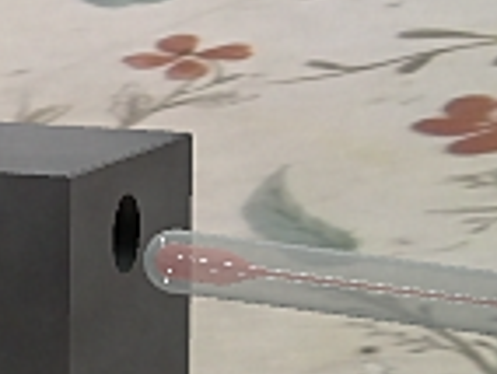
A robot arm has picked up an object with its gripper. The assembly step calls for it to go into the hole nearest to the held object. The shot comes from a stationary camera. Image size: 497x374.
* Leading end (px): x=145, y=257
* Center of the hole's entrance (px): x=126, y=233
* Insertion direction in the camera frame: [-0.93, -0.05, 0.36]
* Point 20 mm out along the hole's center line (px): x=354, y=247
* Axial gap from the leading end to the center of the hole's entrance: 3.4 mm
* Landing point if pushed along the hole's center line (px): x=106, y=254
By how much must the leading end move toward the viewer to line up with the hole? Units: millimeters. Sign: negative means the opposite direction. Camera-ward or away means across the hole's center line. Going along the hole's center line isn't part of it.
-4.7
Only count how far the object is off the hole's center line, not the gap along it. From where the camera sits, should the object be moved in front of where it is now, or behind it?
behind
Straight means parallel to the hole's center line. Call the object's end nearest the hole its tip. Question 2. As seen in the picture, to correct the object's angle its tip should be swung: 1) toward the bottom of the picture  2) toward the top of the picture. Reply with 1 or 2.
1
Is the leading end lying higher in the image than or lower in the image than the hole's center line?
Lower
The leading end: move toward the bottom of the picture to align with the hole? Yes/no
No
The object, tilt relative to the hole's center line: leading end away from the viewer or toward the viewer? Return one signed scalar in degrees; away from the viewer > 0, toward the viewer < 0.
-2
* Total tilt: 4 degrees
